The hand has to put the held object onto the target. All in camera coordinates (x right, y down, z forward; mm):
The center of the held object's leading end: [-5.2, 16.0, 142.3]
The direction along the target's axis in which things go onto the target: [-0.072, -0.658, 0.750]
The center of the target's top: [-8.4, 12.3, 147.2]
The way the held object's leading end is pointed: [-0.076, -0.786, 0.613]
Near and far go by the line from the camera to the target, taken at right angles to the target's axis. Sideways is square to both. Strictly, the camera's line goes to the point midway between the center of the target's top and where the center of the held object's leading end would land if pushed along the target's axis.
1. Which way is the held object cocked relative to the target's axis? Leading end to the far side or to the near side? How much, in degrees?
near side, 11 degrees

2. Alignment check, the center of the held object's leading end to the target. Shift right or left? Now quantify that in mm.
left, 2.8 mm

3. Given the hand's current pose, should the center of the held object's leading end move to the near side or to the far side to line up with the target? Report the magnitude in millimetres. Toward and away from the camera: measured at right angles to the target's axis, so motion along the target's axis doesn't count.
far side, 0.4 mm
